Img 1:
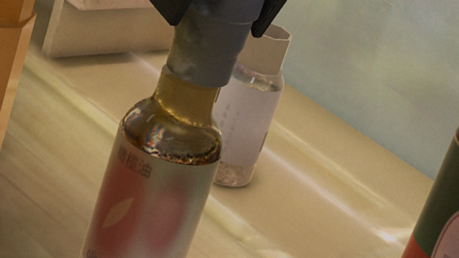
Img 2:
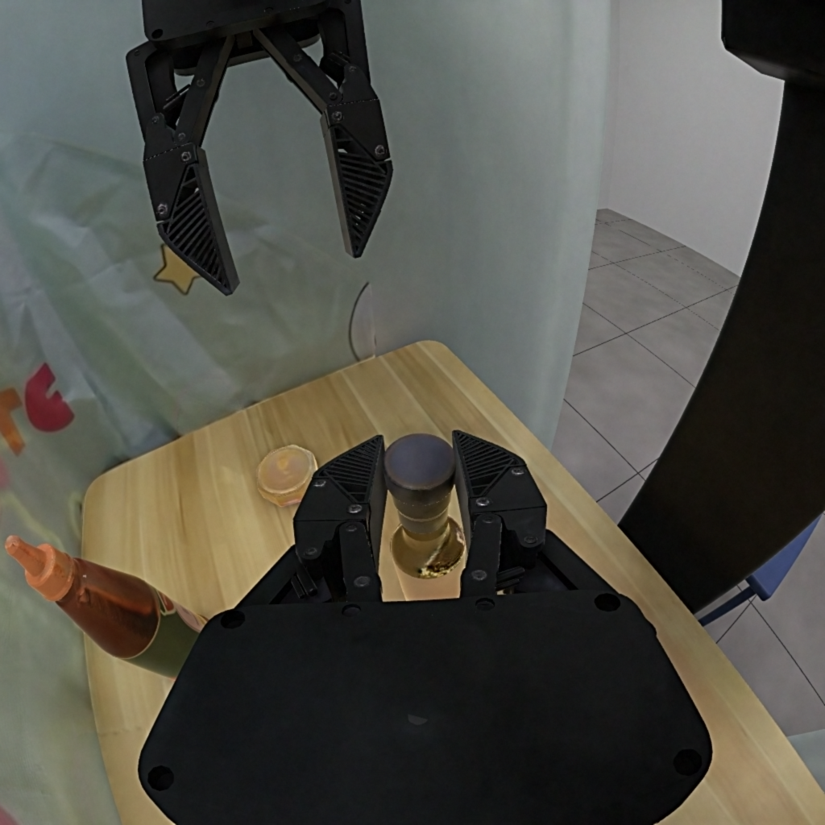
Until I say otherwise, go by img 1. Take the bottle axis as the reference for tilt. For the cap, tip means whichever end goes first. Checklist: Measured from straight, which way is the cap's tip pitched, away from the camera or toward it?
The tip is pitched 2° away from the camera.
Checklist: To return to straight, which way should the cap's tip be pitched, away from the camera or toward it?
The tip should be pitched 2° toward the camera.
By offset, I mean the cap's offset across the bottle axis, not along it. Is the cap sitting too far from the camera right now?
No
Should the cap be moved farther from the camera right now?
Yes
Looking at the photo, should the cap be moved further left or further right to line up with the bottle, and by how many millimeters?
Further left, 1.9 mm
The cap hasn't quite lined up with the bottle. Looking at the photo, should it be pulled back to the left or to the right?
It should be pulled back to the left.
